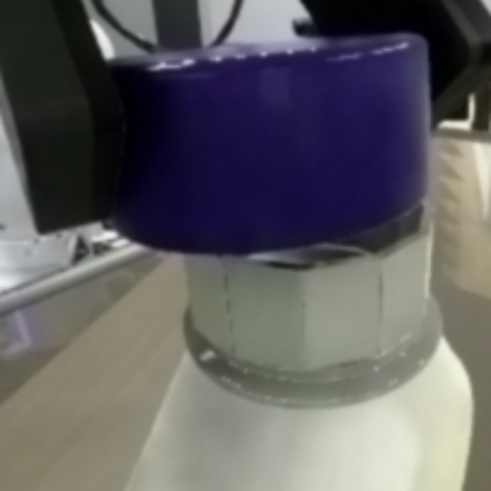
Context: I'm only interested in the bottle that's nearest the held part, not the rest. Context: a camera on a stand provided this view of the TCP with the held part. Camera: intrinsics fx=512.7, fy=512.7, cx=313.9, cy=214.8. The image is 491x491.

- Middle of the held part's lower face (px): (266, 190)
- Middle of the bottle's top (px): (307, 207)
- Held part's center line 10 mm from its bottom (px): (257, 113)
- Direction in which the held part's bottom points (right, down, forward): [0.08, 0.93, 0.35]
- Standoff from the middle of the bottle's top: 0.0049 m
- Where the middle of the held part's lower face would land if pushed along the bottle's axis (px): (268, 224)
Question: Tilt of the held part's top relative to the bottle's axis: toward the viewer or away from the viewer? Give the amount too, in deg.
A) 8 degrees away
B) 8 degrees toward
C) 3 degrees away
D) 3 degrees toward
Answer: C
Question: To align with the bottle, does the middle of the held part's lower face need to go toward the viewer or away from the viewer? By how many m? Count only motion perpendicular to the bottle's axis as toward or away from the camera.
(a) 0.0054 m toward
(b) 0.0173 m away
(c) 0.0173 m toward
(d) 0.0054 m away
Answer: d
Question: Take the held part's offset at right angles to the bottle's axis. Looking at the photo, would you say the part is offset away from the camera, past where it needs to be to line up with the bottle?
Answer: No
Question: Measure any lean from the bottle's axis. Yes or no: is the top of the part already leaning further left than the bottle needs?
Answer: yes
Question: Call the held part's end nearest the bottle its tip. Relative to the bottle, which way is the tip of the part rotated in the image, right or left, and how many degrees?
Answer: Right, 3 degrees
